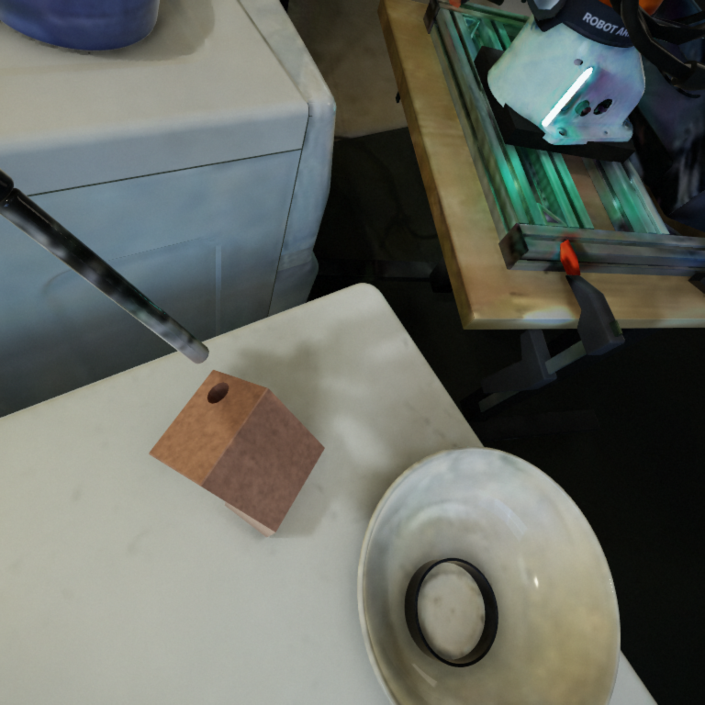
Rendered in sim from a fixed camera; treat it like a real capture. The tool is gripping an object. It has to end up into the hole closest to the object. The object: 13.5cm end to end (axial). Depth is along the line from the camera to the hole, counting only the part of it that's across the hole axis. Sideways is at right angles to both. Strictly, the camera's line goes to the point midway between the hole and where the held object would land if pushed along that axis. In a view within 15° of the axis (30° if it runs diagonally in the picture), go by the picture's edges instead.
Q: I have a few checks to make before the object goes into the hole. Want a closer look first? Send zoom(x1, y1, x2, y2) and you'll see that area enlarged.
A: zoom(130, 300, 260, 430)
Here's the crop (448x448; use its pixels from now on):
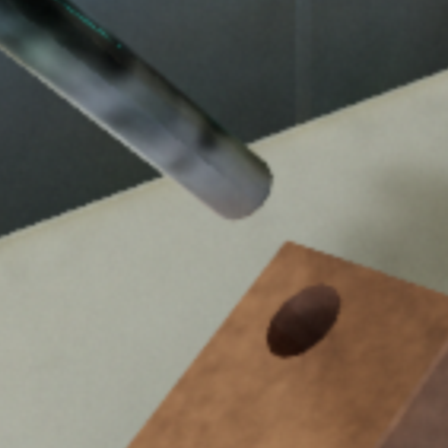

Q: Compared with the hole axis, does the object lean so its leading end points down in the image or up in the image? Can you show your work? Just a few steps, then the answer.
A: Leading end at [249, 195]
30 mm back along its center line: [64, 47]
If it were straight, that would be at [74, 27]
The difference has a component of 21.9 px down in the image
At about 9.76 px/mm, that's 21.9 / 9.76 = 2.2 mm
Its rear end leans asin(2.2 / 30) = 4° that way, so its leading end points up in the image
So: Up

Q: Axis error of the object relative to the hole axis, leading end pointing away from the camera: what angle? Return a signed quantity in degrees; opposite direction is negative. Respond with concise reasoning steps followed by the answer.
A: Leading end at [249, 195]
30 mm back along its center line: [64, 47]
If it were straight, that would be at [74, 27]
The difference has a component of 6.8 px closer to the camera
At about 4.28 px/mm, that's 6.8 / 4.28 = 1.6 mm
Its rear end leans asin(1.6 / 30) = 3° that way, so its leading end points farther from the camera
So: 3

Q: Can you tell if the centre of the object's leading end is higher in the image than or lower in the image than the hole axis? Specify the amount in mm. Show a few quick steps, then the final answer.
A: Leading end at [249, 195], hole at [303, 320]
Gap along the axis ≈ 17.8 mm
Pushed straight in, it lands at [335, 277]
Its miss has a component of 53.5 px up in the image
Scale that way ≈ 8.07 px/mm
Offset = 53.5 / 8.07 = 6.6 mm
So: 6.6 mm higher

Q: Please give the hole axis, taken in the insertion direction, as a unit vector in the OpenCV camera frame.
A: [0.38, 0.60, 0.70]

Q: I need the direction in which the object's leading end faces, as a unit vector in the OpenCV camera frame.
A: [0.39, 0.53, 0.75]
